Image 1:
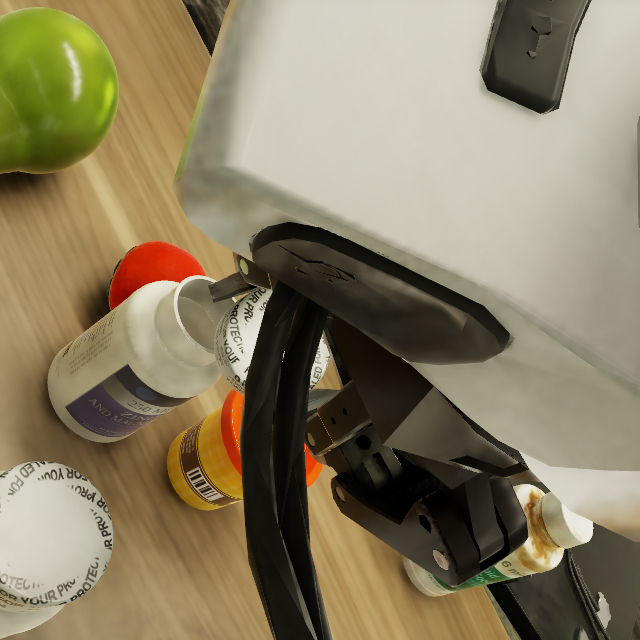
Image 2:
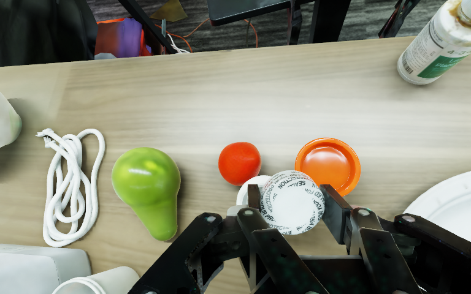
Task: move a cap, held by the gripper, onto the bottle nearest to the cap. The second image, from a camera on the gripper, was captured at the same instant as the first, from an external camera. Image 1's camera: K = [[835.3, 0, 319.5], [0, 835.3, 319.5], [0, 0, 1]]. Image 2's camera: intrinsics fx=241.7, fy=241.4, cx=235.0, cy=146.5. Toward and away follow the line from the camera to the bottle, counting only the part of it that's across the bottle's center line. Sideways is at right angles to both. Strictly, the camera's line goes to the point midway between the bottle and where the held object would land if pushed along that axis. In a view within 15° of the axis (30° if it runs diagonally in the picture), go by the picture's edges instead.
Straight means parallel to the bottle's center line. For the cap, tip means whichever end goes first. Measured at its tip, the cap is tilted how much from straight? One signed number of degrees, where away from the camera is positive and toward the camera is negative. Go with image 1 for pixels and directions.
+27°
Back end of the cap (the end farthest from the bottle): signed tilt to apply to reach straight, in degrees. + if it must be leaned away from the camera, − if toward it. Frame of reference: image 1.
27°
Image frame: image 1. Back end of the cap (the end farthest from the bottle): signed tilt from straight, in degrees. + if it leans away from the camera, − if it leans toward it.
-27°
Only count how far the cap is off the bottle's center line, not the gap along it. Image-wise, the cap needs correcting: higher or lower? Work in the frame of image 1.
Higher
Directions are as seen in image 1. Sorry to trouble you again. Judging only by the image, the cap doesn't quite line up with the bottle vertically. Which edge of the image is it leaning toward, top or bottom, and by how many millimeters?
Bottom, 20.5 mm
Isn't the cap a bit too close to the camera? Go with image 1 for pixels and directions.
No
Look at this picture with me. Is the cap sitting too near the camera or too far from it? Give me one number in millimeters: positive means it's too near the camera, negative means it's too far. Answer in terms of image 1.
-4.9 mm
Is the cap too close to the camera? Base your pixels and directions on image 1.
No.
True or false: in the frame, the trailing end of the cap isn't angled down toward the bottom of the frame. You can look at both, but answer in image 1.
False
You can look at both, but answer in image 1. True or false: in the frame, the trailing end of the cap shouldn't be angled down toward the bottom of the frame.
True
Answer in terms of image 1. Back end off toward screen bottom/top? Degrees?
Toward screen bottom, 6°
